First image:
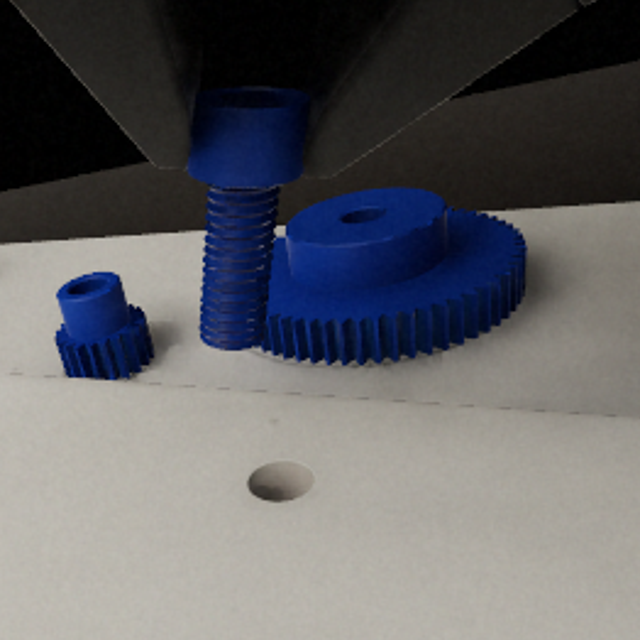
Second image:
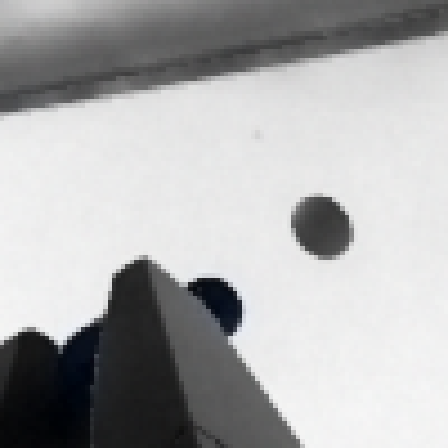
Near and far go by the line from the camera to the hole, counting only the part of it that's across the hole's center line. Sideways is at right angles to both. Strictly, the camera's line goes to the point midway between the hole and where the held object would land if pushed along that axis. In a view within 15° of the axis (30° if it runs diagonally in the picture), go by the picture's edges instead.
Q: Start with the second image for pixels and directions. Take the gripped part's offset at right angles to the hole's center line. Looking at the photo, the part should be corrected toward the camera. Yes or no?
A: Yes

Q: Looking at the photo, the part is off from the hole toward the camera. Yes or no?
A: No

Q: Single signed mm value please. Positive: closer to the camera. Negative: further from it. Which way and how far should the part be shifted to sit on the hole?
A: 3.0

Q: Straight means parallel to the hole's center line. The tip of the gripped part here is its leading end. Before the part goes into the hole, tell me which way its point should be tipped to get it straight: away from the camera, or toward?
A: Toward

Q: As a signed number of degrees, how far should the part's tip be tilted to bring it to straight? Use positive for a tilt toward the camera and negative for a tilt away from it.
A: +14°

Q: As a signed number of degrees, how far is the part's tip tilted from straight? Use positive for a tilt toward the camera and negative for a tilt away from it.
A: -14°
